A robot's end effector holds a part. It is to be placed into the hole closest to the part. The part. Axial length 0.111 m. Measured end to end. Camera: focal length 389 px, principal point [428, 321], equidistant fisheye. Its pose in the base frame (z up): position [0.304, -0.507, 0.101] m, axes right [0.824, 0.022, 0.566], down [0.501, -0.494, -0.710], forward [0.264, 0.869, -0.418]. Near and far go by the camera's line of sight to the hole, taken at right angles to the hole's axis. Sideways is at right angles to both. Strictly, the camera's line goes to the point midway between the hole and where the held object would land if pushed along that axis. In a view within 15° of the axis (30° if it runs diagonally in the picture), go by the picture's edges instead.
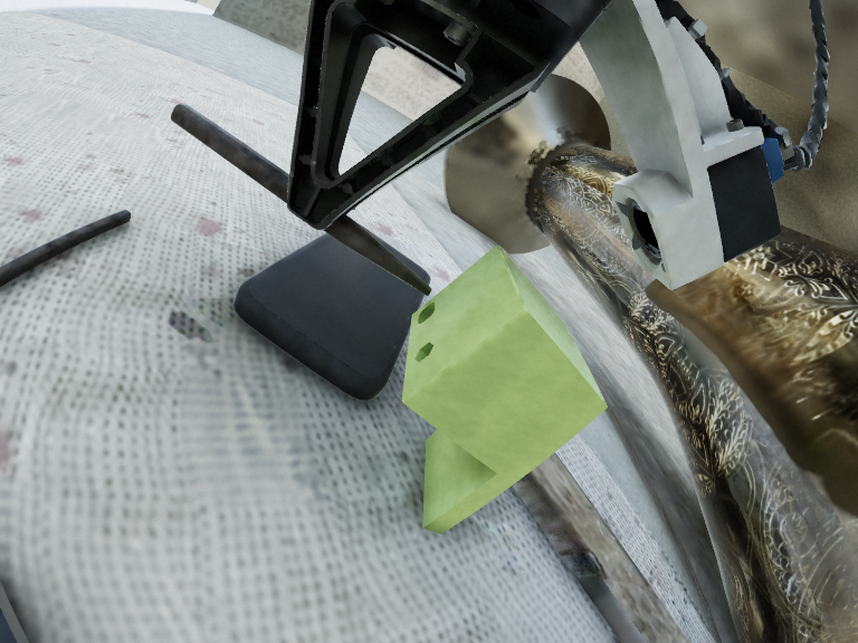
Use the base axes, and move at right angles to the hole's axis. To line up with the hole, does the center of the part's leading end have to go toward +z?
No
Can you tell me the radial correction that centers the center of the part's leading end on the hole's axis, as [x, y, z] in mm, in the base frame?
[-1.0, -3.0, -4.5]
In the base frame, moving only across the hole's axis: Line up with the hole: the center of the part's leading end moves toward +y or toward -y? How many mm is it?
-y, 3.0 mm
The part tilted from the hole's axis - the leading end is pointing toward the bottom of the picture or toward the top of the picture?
Up
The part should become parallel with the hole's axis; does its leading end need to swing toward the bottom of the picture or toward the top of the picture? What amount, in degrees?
Down, 7°
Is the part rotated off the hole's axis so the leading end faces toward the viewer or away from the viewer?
Toward
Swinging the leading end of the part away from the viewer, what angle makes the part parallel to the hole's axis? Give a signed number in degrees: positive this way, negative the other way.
12
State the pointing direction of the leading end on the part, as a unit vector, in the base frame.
[0.99, -0.15, -0.02]
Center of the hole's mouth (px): [426, 313]
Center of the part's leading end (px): [429, 292]
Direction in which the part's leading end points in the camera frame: [0.80, 0.58, 0.14]
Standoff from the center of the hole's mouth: 3.4 mm
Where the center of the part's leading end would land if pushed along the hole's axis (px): [437, 299]
